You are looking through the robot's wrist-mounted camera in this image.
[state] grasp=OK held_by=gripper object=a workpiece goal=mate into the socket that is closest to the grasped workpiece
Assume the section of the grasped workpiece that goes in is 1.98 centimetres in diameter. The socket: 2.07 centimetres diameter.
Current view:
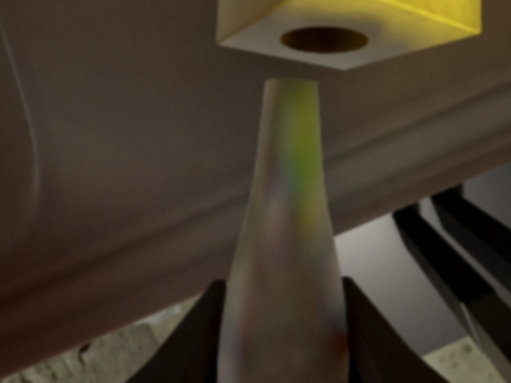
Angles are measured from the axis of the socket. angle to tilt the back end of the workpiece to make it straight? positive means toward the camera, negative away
+5°
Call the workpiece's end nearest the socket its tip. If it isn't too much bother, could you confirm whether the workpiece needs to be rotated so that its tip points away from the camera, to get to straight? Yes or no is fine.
Yes
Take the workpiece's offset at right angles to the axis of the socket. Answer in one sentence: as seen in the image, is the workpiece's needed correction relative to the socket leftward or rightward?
Its needed correction is rightward.
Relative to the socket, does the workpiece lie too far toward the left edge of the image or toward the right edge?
It lies too far toward the left edge.
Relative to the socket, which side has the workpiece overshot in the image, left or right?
Left
